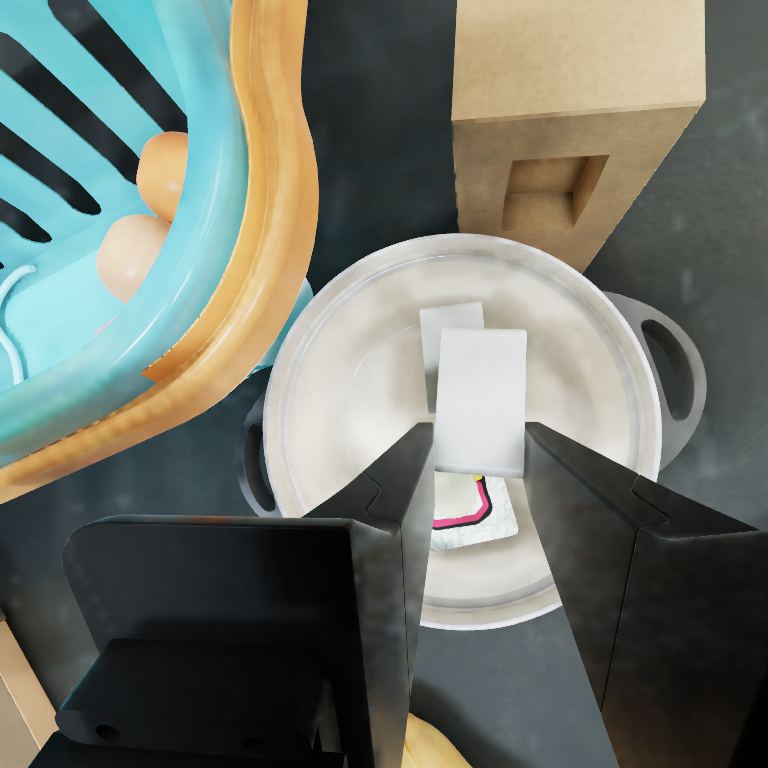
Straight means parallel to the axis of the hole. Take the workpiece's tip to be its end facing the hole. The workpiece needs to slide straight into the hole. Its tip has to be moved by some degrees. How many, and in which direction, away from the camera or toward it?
6 degrees, toward the camera.

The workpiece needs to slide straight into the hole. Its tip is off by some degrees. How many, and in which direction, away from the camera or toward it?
6 degrees, away from the camera.

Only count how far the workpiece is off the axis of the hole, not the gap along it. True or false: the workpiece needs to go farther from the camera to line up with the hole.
False

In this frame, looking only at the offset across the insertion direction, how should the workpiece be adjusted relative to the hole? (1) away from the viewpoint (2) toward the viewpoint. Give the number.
2

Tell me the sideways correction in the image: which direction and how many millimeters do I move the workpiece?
Right, 17.1 mm

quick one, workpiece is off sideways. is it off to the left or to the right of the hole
to the left

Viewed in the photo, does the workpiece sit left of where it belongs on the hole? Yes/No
Yes
